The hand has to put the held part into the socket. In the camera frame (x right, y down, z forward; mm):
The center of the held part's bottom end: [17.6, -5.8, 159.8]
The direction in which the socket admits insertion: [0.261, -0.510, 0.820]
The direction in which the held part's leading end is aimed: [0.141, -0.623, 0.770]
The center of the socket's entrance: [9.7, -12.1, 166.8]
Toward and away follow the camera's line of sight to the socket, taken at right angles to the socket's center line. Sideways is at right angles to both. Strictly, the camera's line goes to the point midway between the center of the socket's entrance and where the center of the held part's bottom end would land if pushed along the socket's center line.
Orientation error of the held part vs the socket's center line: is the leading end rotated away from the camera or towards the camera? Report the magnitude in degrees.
4.7 deg towards

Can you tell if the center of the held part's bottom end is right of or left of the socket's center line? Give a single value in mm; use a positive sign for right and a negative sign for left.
10.1

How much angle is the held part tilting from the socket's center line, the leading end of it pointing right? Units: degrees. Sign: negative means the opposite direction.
-8.7
